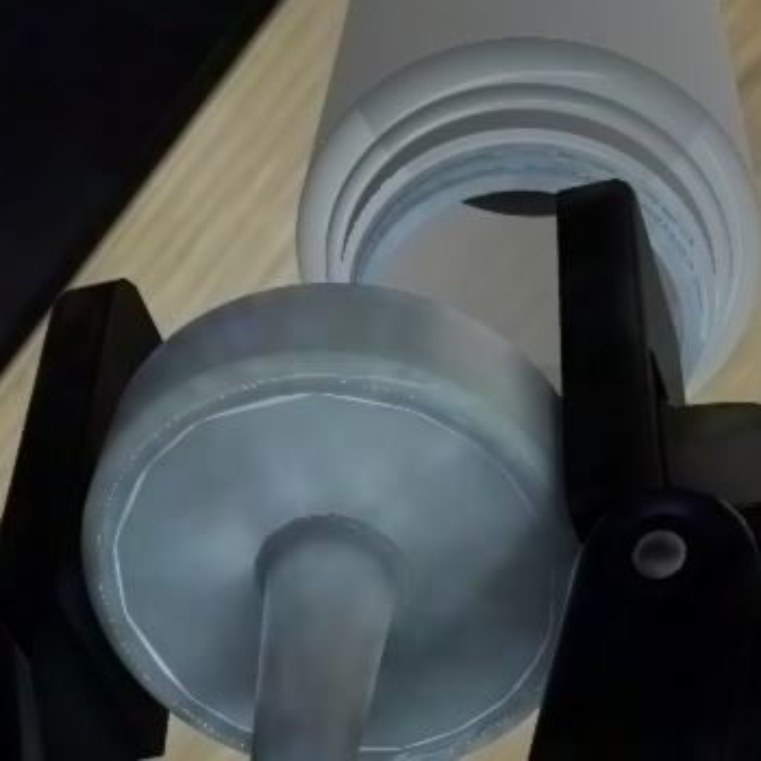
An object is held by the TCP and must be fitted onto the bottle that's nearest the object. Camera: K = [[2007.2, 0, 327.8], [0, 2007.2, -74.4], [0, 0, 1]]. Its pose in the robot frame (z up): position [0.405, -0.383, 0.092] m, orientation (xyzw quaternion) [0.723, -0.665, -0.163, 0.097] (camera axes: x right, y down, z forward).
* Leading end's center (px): [346, 493]
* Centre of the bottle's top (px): [525, 328]
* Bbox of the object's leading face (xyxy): [105, 281, 593, 688]
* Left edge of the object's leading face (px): [104, 464]
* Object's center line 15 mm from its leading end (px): [325, 618]
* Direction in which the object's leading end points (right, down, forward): [0.11, -0.36, 0.93]
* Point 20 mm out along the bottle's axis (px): [522, 451]
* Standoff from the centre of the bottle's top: 34.4 mm
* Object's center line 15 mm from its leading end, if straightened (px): [327, 618]
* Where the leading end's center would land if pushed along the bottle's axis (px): [381, 274]

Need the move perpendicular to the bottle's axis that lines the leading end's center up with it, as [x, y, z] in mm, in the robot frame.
[-4.3, -14.4, 0.0]

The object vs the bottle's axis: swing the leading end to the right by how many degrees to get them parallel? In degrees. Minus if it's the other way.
0

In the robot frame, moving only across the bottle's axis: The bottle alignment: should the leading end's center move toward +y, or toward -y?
-y

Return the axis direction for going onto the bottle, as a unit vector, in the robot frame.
[0.00, 0.00, -1.00]

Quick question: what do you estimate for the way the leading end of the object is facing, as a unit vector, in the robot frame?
[0.01, -0.01, -1.00]

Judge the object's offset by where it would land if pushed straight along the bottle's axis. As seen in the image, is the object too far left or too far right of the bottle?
Too far left

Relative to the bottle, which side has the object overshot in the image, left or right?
Left

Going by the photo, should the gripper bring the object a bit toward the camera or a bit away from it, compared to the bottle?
A bit away from the camera, 4.4 mm.

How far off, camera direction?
4.4 mm too close to the camera.

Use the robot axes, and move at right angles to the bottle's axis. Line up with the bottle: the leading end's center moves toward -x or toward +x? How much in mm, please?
4.3 mm -x

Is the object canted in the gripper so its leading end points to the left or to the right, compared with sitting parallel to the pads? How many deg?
0°
